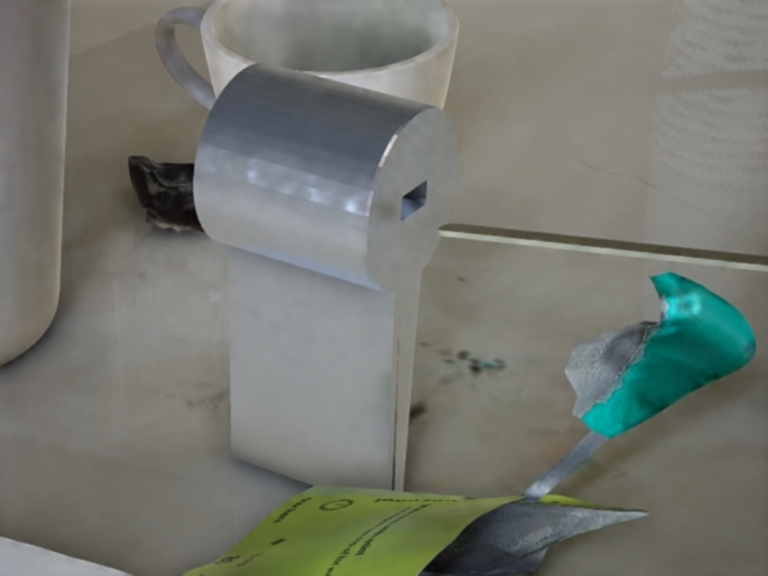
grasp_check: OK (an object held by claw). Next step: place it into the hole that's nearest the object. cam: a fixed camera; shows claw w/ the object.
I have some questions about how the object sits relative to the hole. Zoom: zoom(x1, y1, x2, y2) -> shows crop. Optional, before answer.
zoom(400, 100, 610, 310)
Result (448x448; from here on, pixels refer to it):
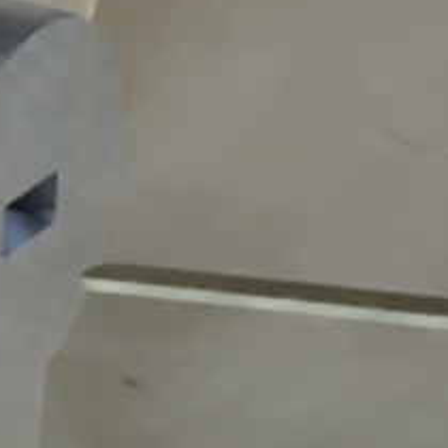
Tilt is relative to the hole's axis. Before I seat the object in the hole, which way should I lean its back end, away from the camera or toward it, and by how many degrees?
Away from the camera, by 6 degrees.
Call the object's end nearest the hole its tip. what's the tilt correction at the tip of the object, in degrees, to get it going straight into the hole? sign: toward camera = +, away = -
+6°
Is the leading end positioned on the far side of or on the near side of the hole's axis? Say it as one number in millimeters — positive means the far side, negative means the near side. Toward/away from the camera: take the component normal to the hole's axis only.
3.5
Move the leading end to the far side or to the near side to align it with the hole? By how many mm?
3.5 mm to the near side
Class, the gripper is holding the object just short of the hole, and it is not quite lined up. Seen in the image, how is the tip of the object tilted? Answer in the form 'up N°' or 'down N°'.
down 8°
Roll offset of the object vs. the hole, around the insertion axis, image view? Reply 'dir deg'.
cw 8
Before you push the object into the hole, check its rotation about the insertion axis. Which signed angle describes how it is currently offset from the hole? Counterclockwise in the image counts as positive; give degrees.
-8°
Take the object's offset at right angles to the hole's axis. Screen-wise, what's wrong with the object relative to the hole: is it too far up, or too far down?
It's too far down on the screen.
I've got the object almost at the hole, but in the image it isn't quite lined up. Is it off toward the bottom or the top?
bottom
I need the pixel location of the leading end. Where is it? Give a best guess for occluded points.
x=88, y=275
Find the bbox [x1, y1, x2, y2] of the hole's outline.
[1, 169, 58, 260]
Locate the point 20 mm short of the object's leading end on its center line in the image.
x=287, y=296
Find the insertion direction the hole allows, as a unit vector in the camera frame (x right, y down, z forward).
[-0.87, -0.26, 0.42]
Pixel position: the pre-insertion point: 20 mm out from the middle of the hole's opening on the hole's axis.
x=230, y=270
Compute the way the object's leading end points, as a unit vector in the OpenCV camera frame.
[-0.85, -0.11, 0.51]
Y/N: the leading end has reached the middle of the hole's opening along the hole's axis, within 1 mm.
no
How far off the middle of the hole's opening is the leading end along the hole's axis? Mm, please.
5.6 mm
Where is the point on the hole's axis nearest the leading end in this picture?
x=85, y=229
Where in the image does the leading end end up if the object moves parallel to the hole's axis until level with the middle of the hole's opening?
x=34, y=259
